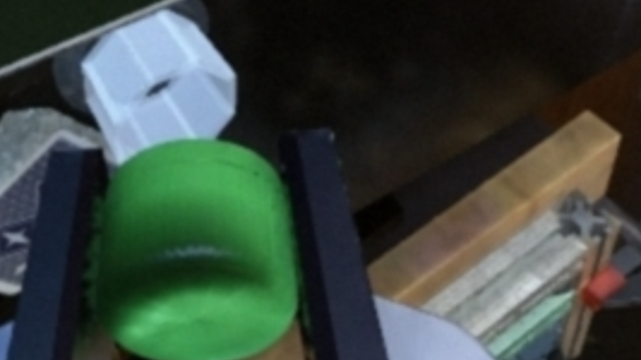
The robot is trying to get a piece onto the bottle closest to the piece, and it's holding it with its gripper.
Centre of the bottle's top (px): (178, 118)
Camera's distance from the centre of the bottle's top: 10.1 cm
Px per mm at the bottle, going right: 7.1
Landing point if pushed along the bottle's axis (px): (177, 168)
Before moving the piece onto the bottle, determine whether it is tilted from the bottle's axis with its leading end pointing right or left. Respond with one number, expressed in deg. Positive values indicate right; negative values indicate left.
25
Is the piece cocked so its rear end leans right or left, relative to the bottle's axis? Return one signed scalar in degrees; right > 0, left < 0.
-25
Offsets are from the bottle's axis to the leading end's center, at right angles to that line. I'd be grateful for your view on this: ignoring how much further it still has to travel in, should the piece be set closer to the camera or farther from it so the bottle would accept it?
closer
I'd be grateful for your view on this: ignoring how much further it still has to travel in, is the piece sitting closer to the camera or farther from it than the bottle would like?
farther
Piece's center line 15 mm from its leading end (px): (196, 302)
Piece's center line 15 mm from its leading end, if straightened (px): (248, 289)
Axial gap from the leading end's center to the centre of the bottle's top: 6 mm
